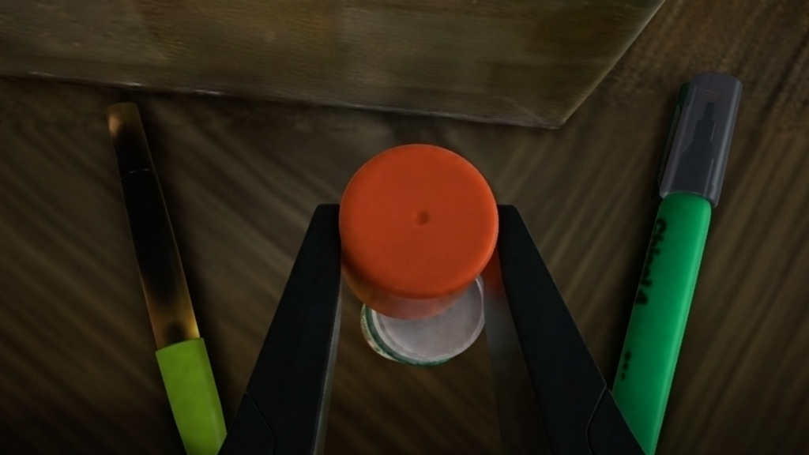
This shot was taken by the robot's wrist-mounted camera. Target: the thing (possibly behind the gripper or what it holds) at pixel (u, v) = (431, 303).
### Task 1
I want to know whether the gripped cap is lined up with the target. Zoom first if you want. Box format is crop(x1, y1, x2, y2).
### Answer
crop(200, 90, 560, 450)
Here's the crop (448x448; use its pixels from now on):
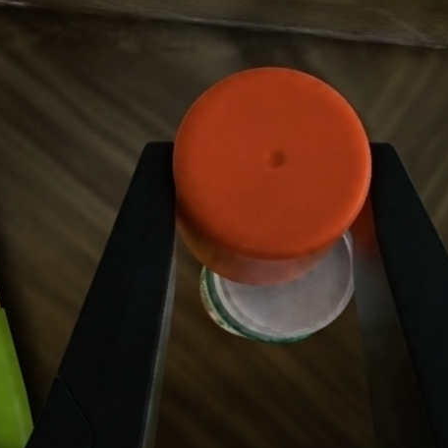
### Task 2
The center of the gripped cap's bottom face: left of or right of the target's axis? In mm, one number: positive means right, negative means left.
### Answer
-5.6
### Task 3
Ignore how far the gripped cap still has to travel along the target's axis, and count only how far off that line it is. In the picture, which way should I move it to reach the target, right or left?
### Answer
right
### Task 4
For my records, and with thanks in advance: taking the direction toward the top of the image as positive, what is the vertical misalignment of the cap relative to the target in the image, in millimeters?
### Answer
+8.9 mm
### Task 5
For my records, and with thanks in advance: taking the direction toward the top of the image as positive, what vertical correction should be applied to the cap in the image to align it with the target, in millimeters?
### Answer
-8.9 mm
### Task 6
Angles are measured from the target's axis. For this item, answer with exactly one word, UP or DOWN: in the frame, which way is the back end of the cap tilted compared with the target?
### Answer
UP
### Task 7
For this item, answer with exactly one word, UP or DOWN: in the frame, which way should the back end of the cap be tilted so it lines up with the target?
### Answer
DOWN
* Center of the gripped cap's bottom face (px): (260, 199)
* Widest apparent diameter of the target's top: 143 px
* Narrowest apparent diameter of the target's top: 139 px
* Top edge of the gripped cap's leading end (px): (259, 117)
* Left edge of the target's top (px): (217, 265)
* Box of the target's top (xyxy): [217, 194, 358, 337]
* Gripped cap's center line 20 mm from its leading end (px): (271, 164)
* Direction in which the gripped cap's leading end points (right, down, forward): [-0.07, 0.26, 0.96]
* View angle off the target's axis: 7 degrees
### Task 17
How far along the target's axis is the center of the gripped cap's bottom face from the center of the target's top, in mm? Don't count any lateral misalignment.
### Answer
Unclear when looking along the axis: about 7 to 23 mm. A look from the side would settle it.
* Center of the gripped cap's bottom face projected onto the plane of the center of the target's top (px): (253, 210)
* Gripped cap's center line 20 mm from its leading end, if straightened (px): (272, 181)
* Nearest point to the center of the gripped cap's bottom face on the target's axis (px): (298, 260)
